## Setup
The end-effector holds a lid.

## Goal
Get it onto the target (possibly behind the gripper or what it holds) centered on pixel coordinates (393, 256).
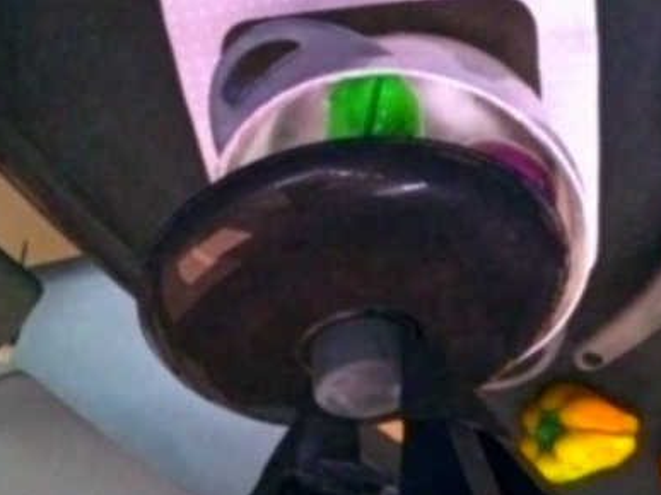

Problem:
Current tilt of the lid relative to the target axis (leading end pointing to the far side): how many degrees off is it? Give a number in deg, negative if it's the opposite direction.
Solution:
-6.7
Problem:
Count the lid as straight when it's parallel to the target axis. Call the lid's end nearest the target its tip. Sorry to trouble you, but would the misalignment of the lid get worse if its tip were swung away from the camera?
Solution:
No
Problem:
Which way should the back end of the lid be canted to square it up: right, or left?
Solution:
It should be canted left.
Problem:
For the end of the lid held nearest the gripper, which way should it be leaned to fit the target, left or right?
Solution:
left
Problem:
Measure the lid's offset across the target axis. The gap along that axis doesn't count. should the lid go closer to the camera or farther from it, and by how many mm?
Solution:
closer to the camera, 1.7 mm
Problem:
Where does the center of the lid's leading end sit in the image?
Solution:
(358, 308)
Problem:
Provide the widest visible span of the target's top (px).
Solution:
389 px
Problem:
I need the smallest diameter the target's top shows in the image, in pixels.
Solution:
314 px
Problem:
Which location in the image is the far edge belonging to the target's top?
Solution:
(358, 381)
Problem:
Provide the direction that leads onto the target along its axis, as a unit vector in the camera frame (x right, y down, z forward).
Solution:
[0.16, -0.43, 0.89]
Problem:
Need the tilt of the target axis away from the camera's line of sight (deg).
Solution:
37.7°
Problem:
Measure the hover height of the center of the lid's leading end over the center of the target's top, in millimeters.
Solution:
23.8 mm
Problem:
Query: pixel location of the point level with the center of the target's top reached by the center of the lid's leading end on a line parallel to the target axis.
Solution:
(373, 255)
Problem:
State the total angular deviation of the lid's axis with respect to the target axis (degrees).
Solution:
20.8°
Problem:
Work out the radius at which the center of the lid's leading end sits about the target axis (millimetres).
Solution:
5.8 mm
